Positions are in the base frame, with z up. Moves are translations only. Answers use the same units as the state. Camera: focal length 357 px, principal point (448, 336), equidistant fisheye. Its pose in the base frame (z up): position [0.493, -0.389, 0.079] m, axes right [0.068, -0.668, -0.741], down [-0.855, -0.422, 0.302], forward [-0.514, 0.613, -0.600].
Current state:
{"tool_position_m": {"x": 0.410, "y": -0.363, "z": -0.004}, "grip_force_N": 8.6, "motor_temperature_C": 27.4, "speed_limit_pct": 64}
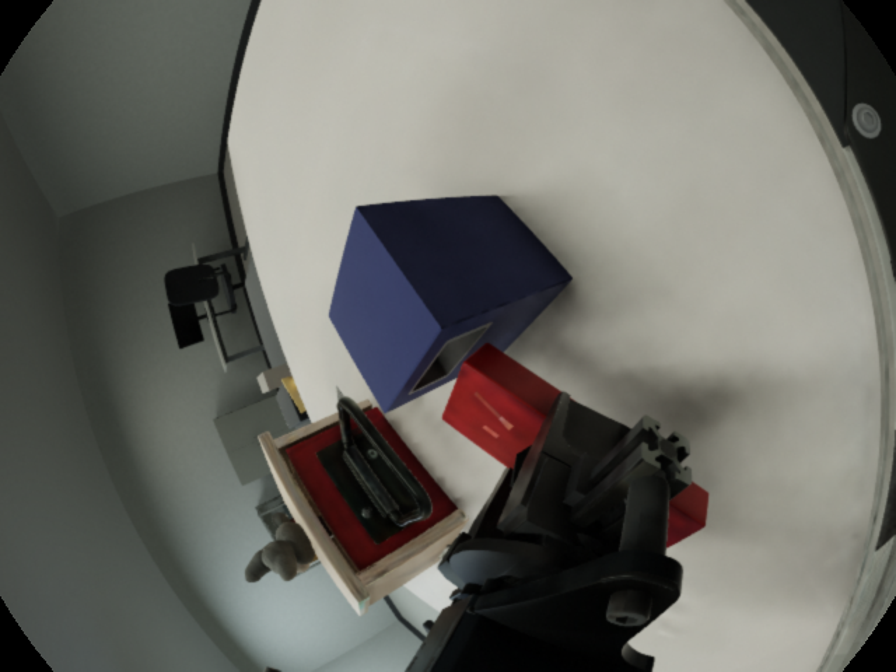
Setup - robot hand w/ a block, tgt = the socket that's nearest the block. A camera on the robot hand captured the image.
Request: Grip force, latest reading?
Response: 8.6 N
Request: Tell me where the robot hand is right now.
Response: {"x": 0.410, "y": -0.363, "z": -0.004}
